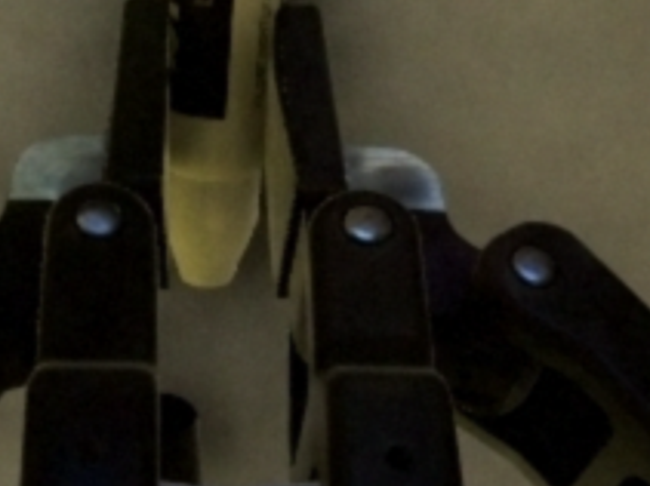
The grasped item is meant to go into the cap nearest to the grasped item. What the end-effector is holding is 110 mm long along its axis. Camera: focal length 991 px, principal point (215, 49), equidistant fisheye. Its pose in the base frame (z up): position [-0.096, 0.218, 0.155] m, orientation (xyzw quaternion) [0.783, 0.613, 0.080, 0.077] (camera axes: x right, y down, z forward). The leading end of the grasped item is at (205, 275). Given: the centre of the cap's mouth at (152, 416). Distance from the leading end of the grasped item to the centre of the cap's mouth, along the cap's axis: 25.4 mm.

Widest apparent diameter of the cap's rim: 87 px
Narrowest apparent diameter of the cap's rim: 47 px
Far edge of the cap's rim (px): (154, 393)
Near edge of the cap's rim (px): (151, 441)
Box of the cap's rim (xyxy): [109, 393, 196, 440]
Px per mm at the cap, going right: 6.1
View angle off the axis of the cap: 56 deg
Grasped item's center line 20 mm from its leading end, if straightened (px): (209, 154)
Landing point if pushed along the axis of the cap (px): (202, 410)

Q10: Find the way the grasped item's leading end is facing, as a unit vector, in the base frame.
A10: [0.96, -0.29, -0.02]

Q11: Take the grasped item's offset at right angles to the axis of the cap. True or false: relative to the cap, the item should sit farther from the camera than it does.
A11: False

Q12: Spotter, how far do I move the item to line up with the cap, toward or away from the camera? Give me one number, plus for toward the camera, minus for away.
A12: +2.0 mm

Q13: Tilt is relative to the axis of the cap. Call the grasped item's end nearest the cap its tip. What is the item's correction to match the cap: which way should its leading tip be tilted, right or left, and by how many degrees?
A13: Right, 2 degrees

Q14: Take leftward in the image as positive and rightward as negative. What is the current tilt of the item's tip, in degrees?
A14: 2°

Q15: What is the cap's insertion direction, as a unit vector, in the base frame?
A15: [0.96, -0.26, 0.00]

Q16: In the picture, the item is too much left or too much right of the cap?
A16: Too much right
